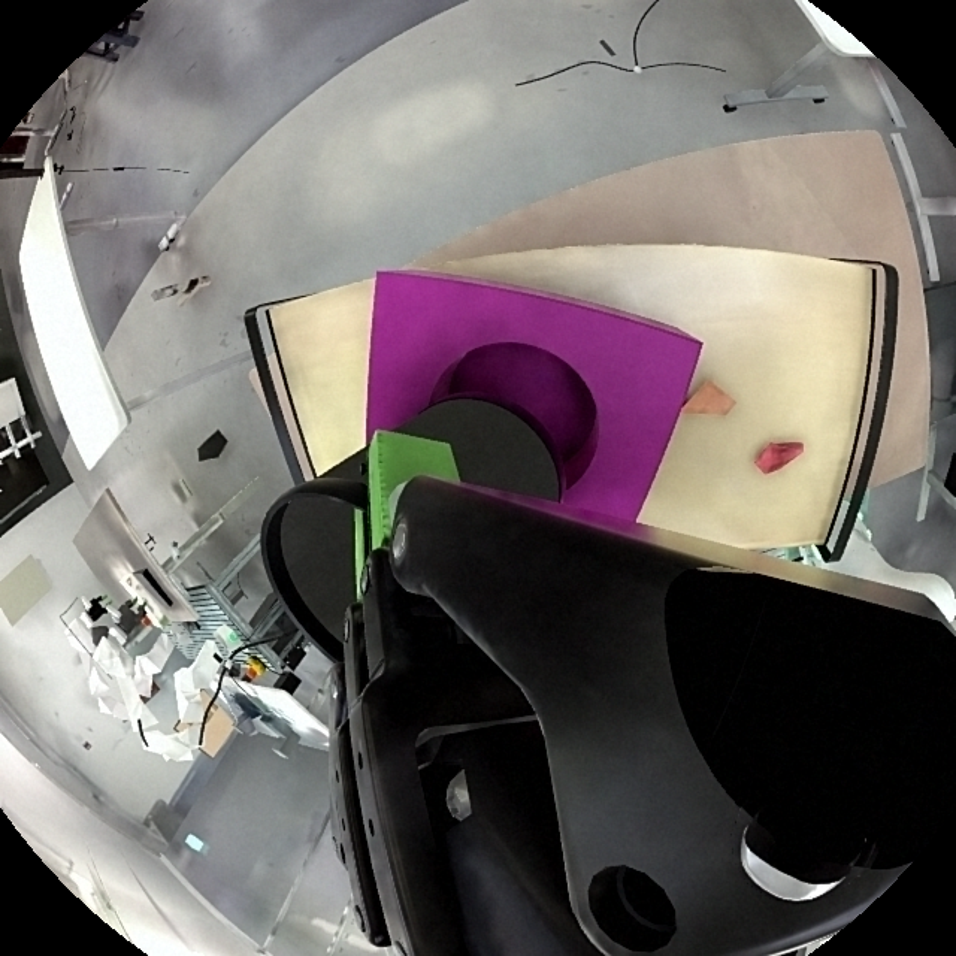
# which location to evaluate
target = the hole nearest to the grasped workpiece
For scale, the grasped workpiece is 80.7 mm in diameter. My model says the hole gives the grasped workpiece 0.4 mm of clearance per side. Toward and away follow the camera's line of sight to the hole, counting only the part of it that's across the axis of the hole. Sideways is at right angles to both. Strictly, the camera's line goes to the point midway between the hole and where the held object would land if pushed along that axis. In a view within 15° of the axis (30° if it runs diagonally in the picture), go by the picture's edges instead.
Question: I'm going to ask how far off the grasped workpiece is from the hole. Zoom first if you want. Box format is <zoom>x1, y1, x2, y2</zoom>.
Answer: <zoom>370, 330, 700, 660</zoom>
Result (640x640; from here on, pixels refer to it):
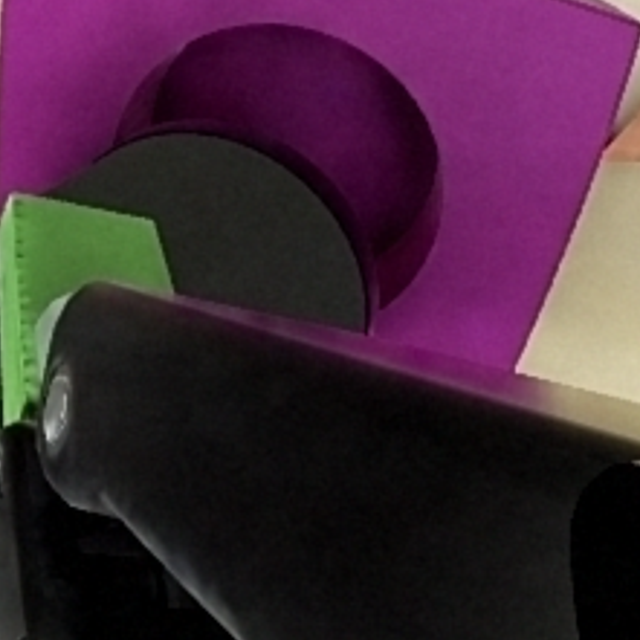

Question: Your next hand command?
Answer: Swing the grasped workpiece's tail end 8.7° right, pivoting on its leading end. Move the grasped workpiece 3.7 mm right and 23.2 mm closer to the camera. Then guide it straight in.
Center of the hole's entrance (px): (272, 192)
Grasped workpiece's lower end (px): (214, 281)
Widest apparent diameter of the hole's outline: 338 px
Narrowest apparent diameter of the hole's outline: 308 px
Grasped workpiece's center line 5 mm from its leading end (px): (206, 290)
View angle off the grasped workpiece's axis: 32.7°
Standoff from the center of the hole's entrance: 10.2 mm
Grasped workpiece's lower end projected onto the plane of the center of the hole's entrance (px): (223, 262)
